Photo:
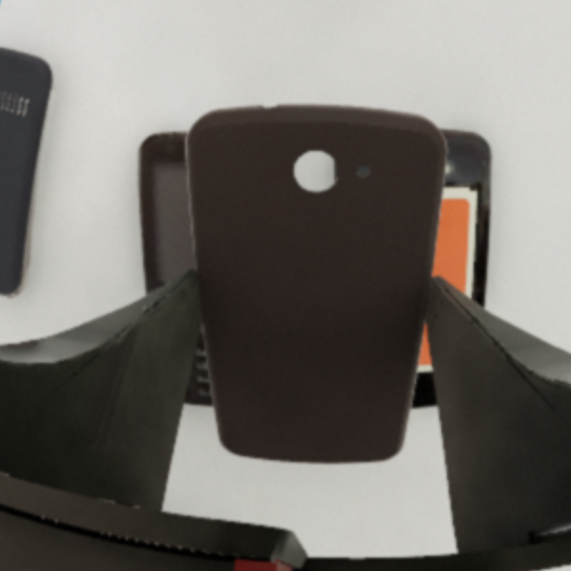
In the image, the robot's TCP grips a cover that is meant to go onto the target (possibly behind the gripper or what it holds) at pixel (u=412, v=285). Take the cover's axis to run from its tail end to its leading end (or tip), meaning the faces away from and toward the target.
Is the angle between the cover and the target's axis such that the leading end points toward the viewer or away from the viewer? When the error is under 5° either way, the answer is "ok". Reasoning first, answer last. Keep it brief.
If it were straight, the cover would be seen about 23° from end-on
It's seen about 36° from end-on
Its tail end leans 36 - 23 = 13° away from the viewer, so its leading end points toward the viewer
=> toward

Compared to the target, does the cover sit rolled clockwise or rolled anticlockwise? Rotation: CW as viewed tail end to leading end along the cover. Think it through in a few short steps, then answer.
Across its leading end, its midline runs from (204, 313) to (423, 320)
Matched to the target, that would run from (204, 316) to (423, 316)
So it's rolled about 2° clockwise
=> clockwise

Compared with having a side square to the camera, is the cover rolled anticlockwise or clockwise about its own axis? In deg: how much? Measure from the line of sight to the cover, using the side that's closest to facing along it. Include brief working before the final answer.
Across its leading end, its midline runs from (204, 313) to (423, 320)
Square to the camera, that would run from (203, 309) to (422, 323)
So it's rolled about 2° anticlockwise
=> anticlockwise, 2°

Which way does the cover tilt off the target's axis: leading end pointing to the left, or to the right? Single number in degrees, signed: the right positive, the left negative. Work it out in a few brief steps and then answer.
Leading end at (313, 318)
10 mm back along its center line: (311, 338)
If it were straight, that would be at (312, 331)
The difference has a component of 2.4 px to the left
At about 3.4 px/mm, that's 2.4 / 3.4 = 0.7 mm
Its tail end leans asin(0.7 / 10) = 4° that way, so its leading end points to the right
=> 4

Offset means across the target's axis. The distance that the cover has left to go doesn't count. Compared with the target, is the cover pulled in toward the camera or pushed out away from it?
Pulled in

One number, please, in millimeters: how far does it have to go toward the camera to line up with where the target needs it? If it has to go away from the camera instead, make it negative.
-20.7 mm
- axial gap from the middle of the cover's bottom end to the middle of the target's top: 60.7 mm
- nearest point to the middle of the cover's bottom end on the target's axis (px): (443, 346)
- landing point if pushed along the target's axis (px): (316, 262)
